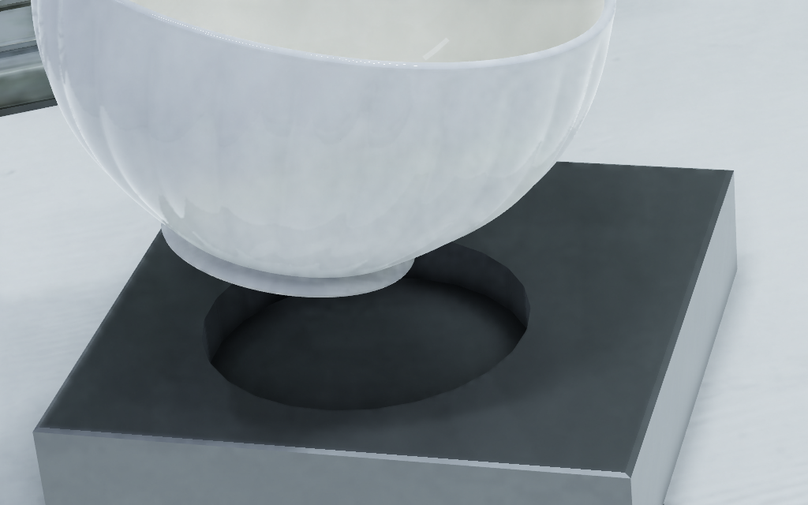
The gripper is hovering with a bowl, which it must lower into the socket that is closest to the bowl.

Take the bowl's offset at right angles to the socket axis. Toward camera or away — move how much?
1.6 mm toward the camera.
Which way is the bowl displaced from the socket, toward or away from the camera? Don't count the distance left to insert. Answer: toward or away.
away
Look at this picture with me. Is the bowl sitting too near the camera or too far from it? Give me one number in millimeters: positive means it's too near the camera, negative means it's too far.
-1.6 mm
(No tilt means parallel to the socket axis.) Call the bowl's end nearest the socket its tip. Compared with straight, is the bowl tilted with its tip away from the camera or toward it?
It's tilted with its tip toward the camera.
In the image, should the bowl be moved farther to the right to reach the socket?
Yes
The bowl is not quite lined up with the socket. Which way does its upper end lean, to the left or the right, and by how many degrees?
To the right, 13°
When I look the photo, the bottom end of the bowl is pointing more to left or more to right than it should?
left
